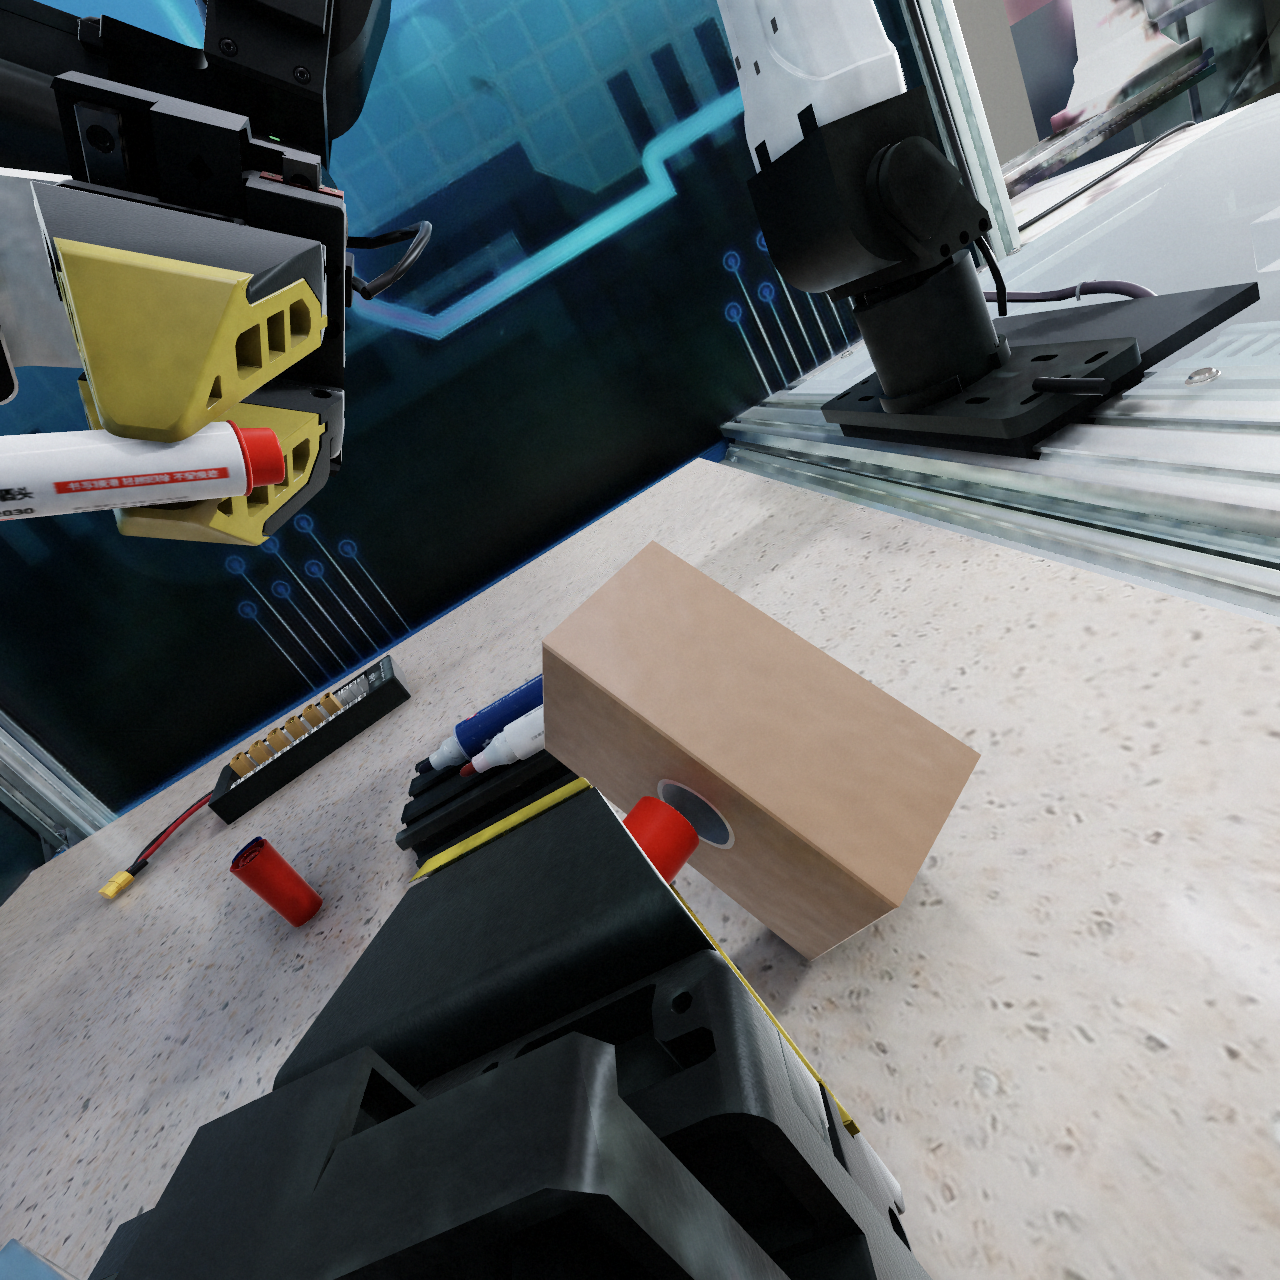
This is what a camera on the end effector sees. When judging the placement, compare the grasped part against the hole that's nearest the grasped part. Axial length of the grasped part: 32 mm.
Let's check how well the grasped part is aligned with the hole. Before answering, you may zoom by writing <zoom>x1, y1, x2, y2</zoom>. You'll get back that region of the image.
<zoom>620, 750, 770, 900</zoom>
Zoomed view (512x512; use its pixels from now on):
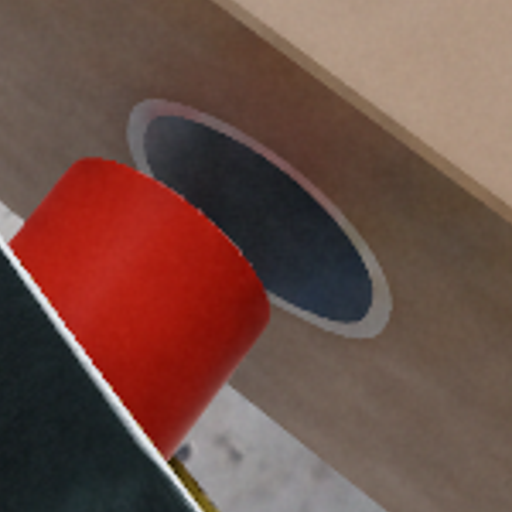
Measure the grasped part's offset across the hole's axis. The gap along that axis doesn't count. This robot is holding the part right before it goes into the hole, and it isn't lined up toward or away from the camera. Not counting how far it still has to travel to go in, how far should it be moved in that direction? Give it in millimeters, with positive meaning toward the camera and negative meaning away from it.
-3 mm
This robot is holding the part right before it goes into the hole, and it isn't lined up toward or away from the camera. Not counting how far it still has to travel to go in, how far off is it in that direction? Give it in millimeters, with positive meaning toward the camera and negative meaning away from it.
+3 mm
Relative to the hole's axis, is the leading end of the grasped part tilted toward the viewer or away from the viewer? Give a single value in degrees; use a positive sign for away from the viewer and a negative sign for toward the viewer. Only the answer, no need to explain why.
0.6
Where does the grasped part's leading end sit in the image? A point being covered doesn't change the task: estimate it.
[168, 244]
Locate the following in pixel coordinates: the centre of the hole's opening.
[255, 220]
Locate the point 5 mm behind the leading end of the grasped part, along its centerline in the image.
[121, 305]
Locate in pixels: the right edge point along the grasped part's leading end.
[267, 325]
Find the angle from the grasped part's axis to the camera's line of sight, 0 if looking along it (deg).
69.0
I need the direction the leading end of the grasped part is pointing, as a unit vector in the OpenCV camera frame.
[0.60, -0.62, 0.50]
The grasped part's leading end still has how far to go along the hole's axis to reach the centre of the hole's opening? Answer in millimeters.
6 mm
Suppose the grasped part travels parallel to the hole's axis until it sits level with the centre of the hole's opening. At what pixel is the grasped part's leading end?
[225, 173]
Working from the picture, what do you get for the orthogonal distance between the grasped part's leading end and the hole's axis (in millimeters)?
4
